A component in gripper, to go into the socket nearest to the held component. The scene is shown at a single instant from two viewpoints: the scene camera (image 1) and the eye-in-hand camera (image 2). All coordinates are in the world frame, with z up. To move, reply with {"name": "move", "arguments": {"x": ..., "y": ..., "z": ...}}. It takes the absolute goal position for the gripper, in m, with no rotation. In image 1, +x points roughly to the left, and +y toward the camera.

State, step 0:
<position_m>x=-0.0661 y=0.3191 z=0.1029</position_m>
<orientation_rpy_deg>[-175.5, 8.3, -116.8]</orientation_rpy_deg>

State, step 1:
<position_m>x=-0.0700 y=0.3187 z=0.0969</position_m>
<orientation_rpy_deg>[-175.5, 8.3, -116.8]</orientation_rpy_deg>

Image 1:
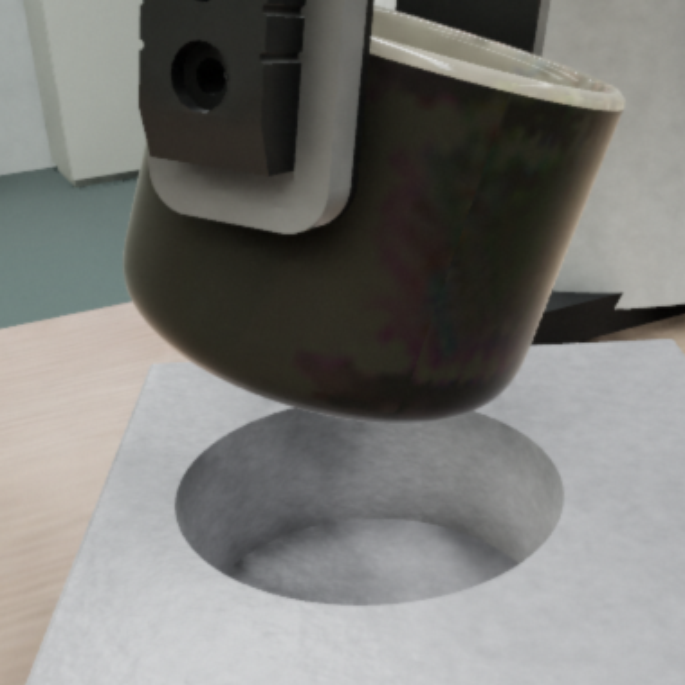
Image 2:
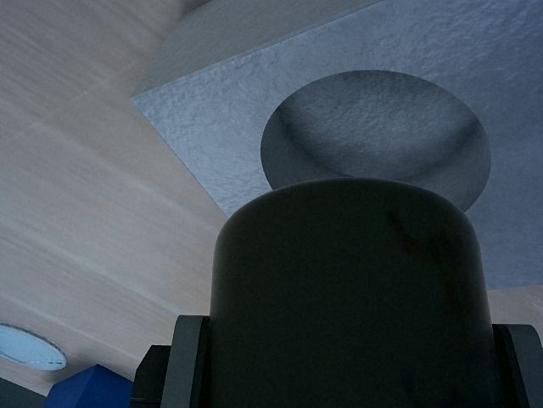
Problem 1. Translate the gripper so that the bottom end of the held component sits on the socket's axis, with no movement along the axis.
{"name": "move", "arguments": {"x": -0.0769, "y": 0.3165, "z": 0.0969}}
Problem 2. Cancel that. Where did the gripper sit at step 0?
x=-0.0661 y=0.3191 z=0.1029
